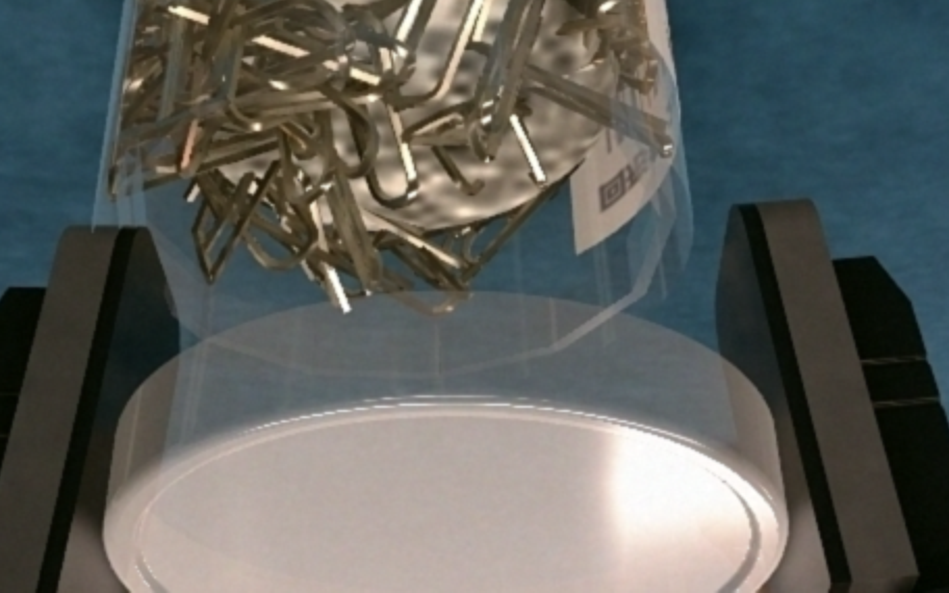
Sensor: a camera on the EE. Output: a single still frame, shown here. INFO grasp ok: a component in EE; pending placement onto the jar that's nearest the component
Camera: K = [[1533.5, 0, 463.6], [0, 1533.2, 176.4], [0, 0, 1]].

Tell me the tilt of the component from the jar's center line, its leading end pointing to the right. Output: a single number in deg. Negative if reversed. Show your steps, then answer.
Leading end at (446, 466)
10 mm back along its center line: (447, 575)
If it were straight, that would be at (448, 576)
The difference has a component of 1.6 px to the left
At about 11.91 px/mm, that's 1.6 / 11.91 = 0.1 mm
Its tail end leans asin(0.1 / 10) = 1° that way, so its leading end points to the right
Answer: 1
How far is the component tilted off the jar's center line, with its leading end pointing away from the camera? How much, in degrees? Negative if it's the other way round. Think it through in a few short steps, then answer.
Leading end at (446, 466)
10 mm back along its center line: (447, 575)
If it were straight, that would be at (448, 576)
The difference has a component of 0.4 px nearer to the camera
At about 4.59 px/mm, that's 0.4 / 4.59 = 0.1 mm
Its tail end leans asin(0.1 / 10) = 1° that way, so its leading end points further from the camera
Answer: 1
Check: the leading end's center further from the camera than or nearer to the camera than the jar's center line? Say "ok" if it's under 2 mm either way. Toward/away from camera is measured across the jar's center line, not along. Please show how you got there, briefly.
Leading end at (446, 466), jar at (395, 245)
Gap along the axis ≈ 18.8 mm
Pushed straight on, it lands at (442, 286)
Its miss has a component of 41.6 px further from the camera
Scale that way ≈ 5.87 px/mm
Offset = 41.6 / 5.87 = 7.1 mm
Answer: further
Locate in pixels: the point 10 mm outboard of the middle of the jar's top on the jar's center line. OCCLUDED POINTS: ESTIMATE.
(395, 340)
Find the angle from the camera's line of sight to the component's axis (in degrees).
64
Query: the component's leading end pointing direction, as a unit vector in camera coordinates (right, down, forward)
[-0.01, -0.80, 0.60]
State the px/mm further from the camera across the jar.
6.1
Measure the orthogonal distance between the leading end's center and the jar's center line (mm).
8.3
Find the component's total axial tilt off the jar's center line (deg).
1
